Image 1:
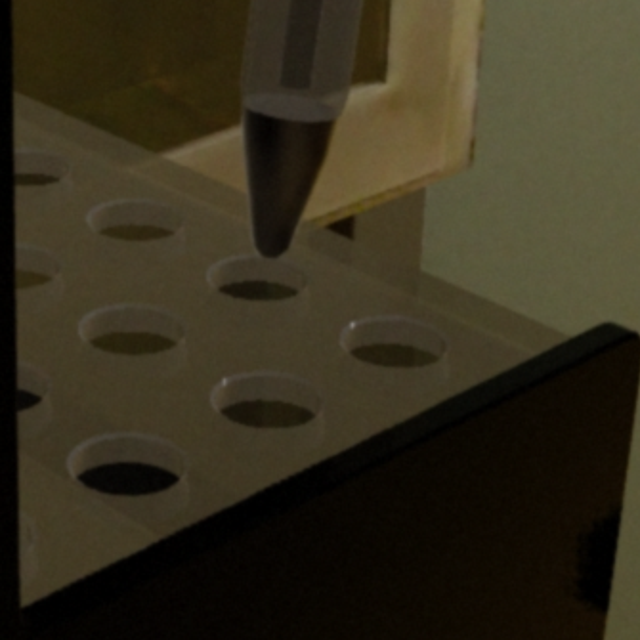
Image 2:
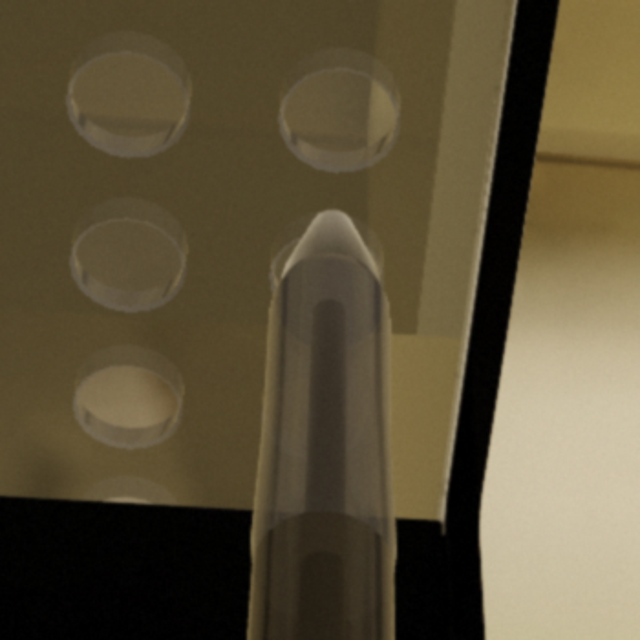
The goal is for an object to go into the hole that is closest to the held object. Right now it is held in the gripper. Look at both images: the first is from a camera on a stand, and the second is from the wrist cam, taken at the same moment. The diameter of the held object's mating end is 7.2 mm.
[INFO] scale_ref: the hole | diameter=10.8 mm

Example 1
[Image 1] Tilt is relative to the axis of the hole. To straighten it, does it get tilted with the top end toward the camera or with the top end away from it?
Top toward
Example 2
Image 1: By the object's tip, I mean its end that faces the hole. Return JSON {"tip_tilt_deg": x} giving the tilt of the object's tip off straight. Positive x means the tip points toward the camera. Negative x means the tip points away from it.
{"tip_tilt_deg": 8}
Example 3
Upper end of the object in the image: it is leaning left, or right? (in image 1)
right
